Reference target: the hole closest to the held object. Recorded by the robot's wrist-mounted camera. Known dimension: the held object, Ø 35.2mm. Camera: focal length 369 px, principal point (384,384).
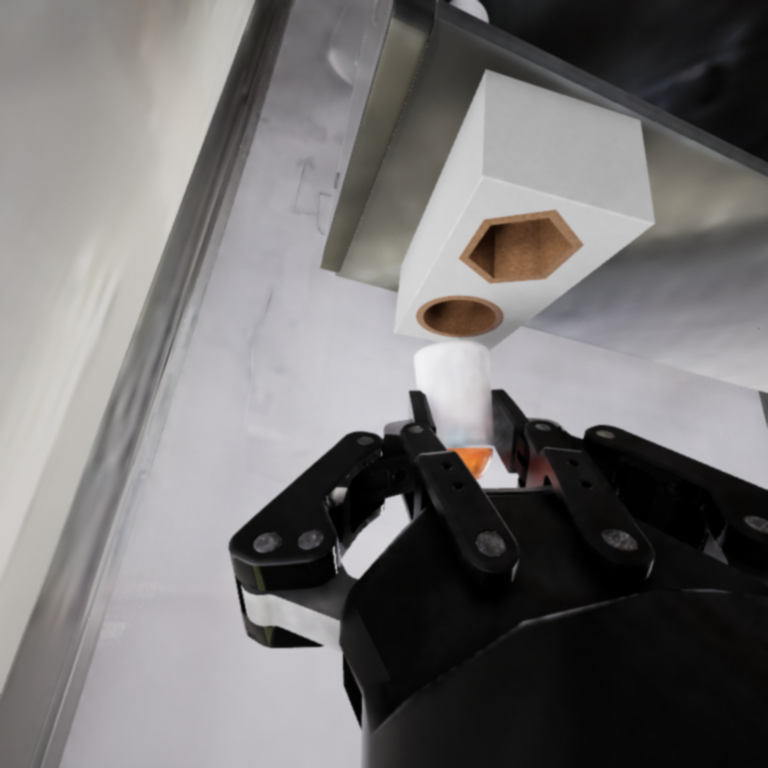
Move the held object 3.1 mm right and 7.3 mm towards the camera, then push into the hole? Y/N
No. That move goes the wrong way. Tilt the held object's tail end 7° left and 5° towards the camera, pivoting on its leading end. Shift the held object 3.1 mm right and 7.3 mm away from the camera. Then slide it straight in.
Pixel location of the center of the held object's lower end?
(450,352)
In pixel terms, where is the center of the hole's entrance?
(458,318)
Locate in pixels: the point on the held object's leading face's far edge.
(449,363)
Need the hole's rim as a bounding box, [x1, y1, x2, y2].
[423, 299, 495, 334]
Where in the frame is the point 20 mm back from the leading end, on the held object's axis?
(453,393)
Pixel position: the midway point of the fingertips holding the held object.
(453,408)
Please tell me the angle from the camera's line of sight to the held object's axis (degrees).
71
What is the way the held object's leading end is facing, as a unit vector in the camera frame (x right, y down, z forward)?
[-0.03, -0.97, 0.25]
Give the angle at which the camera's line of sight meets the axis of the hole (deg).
61
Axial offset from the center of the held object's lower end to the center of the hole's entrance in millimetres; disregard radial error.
22.0 mm
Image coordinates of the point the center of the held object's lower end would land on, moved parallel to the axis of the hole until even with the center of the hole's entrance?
(453,311)
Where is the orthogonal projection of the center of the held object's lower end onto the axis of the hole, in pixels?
(456,358)
